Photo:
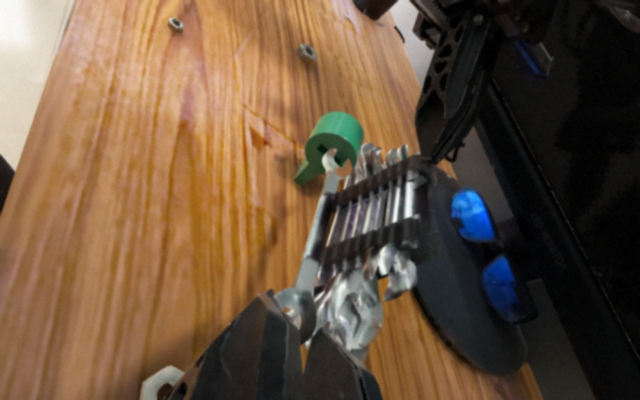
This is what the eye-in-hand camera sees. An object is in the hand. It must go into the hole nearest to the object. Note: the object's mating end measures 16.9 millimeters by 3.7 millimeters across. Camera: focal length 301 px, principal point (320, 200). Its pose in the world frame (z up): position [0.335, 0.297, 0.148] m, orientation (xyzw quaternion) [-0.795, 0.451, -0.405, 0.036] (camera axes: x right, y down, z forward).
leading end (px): (340, 155)
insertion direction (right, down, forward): [0.27, -0.69, 0.68]
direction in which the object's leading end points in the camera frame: [0.23, -0.72, 0.65]
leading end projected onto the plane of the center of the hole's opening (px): (343, 146)
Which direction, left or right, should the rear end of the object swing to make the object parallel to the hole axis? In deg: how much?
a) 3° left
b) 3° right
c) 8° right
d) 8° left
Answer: a
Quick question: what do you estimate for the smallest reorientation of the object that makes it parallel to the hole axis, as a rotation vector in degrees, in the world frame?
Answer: [0, 0, -3]
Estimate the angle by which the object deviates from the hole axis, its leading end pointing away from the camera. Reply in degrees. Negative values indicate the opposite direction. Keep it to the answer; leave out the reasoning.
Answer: -2
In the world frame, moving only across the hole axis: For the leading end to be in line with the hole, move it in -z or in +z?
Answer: -z
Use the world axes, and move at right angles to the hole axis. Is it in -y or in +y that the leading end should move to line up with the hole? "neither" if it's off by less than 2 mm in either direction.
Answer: neither
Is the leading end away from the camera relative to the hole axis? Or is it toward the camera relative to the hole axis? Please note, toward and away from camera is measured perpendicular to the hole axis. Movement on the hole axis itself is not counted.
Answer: toward
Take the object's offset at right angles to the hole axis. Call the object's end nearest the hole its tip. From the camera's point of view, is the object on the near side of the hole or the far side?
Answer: The near side.
